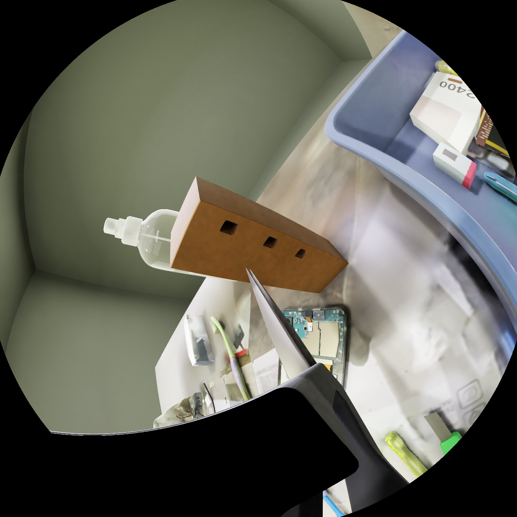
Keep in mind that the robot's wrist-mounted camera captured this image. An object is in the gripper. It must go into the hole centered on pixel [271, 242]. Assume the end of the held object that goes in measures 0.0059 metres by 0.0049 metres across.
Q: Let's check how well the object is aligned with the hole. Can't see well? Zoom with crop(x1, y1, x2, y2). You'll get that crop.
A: crop(190, 220, 290, 320)
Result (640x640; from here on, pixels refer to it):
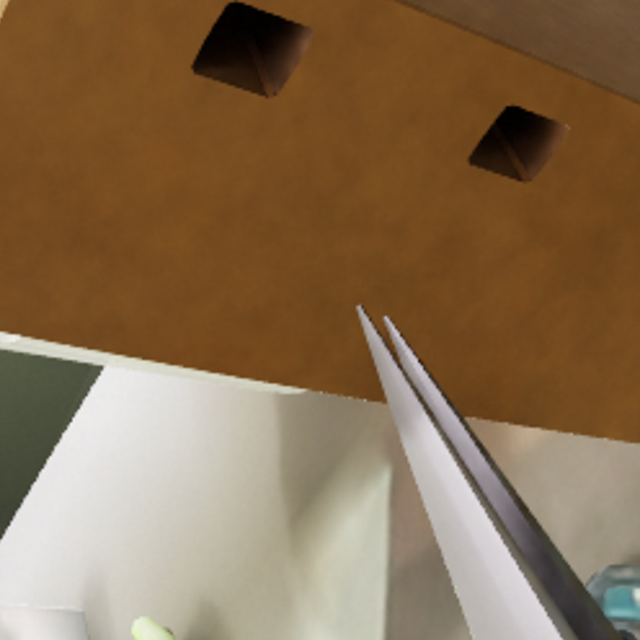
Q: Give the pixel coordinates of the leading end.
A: (373,312)
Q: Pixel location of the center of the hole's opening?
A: (519,145)
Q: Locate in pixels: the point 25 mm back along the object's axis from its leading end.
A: (503,561)
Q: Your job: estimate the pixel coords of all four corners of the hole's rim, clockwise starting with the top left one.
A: (507,102), (573,128), (530,184), (464,162)
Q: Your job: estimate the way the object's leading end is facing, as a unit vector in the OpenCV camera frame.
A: [-0.38, -0.63, 0.68]
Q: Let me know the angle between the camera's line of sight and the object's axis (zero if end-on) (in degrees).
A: 48°
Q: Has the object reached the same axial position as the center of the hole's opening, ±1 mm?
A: no
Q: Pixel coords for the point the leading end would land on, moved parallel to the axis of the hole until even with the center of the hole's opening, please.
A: (354,269)
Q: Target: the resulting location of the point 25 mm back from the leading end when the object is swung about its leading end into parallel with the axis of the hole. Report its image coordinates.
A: (485,574)
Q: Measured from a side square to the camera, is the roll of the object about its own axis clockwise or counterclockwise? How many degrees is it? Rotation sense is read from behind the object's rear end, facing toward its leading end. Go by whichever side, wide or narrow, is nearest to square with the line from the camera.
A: counterclockwise, 30°
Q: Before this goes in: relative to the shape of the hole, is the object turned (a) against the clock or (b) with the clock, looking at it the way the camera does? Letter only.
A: b
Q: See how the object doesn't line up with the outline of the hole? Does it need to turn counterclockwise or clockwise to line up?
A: counterclockwise
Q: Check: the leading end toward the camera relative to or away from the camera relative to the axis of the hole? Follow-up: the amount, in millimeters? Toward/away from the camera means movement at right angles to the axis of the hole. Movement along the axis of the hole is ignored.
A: away, 4.0 mm
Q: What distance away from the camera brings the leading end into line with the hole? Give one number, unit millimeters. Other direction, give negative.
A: -4.0
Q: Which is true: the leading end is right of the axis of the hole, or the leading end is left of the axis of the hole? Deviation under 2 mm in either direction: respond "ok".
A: left
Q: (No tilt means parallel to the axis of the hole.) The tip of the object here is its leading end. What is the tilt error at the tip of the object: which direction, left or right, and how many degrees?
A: Left, 3°
